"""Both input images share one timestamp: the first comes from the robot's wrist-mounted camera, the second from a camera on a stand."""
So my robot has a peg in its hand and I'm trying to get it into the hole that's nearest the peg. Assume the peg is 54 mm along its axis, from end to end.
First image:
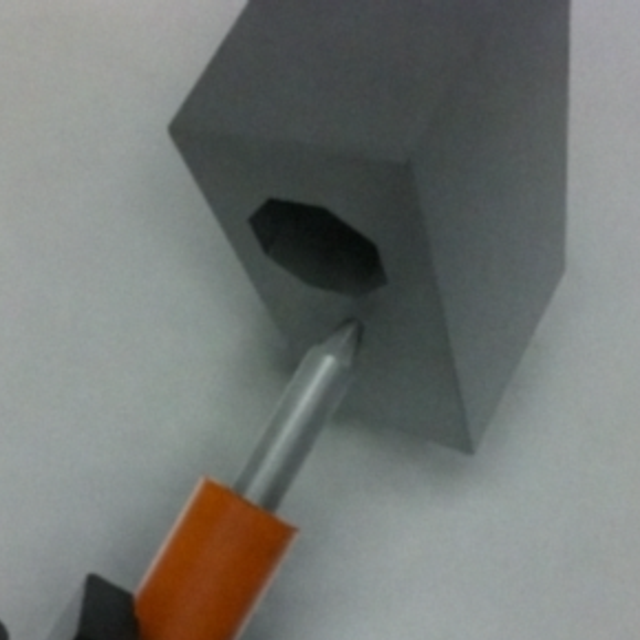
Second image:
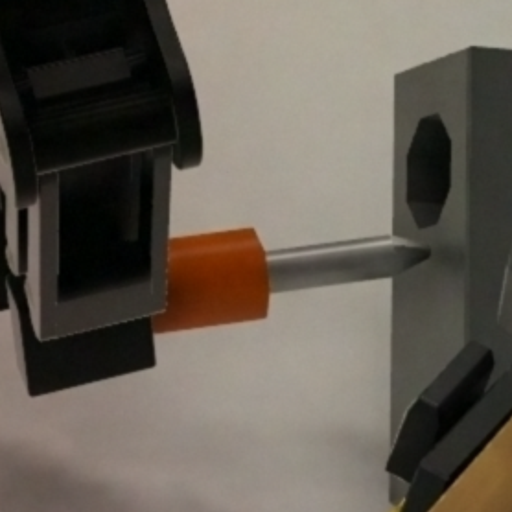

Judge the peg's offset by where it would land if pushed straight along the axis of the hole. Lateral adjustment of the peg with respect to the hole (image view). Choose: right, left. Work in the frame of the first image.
Left
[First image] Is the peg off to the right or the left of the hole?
It's off to the right.
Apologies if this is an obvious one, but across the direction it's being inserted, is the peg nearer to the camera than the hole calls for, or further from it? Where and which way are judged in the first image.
further
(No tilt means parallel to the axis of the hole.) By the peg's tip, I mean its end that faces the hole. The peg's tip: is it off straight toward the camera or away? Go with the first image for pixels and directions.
Toward, by 12.1°.
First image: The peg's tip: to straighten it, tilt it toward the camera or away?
Away, by 12.1°.
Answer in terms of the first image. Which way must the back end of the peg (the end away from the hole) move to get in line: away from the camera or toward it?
Toward it
